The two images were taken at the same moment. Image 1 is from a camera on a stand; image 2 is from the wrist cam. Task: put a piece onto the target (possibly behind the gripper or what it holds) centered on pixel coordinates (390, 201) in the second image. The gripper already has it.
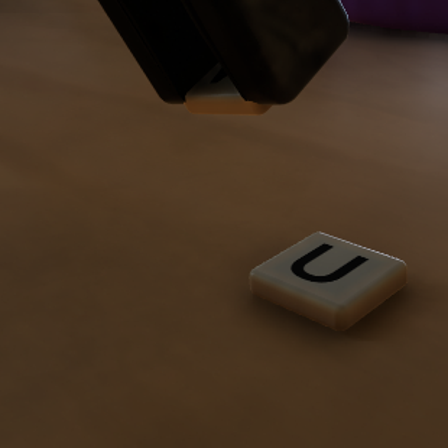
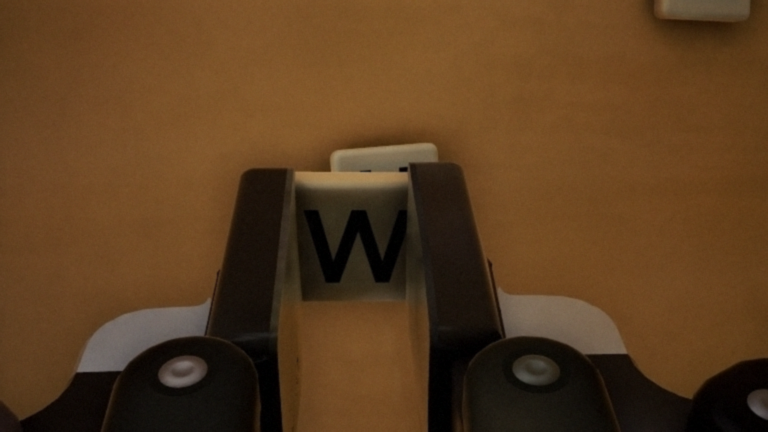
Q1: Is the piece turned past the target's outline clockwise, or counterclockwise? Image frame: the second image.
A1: clockwise

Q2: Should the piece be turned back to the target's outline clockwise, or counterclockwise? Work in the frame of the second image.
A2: counterclockwise

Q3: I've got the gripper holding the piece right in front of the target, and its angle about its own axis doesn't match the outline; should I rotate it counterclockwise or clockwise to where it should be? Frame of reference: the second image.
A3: Rotate it 2.2° counterclockwise.

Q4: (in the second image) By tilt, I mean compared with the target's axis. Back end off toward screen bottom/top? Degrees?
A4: Toward screen bottom, 22.6°

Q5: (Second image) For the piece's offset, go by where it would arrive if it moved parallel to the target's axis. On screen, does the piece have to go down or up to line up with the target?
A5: Up

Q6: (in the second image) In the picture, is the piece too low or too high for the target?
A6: It's too low in the picture.

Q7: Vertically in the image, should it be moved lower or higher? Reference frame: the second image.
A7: Higher

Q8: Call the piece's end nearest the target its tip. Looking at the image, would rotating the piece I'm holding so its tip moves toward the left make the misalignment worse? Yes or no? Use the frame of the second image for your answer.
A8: No

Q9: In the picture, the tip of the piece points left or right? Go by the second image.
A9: right

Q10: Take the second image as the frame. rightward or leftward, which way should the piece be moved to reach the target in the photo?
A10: rightward

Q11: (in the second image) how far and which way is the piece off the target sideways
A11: 12.5 mm left
